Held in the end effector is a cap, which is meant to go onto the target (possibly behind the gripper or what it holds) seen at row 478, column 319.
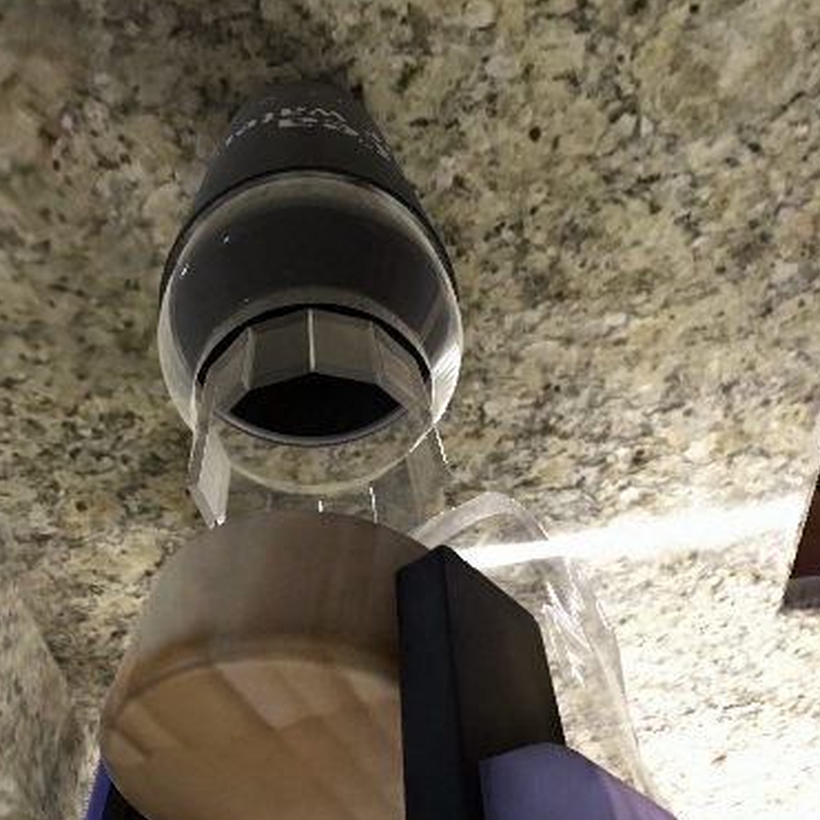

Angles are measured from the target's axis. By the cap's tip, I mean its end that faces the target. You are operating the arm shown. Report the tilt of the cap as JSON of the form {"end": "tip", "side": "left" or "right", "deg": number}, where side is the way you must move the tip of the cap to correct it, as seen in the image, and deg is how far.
{"end": "tip", "side": "left", "deg": 8}
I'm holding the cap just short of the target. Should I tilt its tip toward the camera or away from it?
Away from the camera.
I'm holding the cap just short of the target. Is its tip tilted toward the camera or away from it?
Toward the camera.
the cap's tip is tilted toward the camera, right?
yes
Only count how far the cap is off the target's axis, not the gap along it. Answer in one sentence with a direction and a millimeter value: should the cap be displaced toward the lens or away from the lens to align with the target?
It should be displaced 12 mm toward the lens.
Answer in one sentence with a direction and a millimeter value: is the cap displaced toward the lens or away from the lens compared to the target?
It is displaced 12 mm away from the lens.
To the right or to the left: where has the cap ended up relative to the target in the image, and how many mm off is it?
To the left, 1 mm
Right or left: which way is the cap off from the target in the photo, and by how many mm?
Left, 1 mm
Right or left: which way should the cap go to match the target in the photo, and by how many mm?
Right, 1 mm
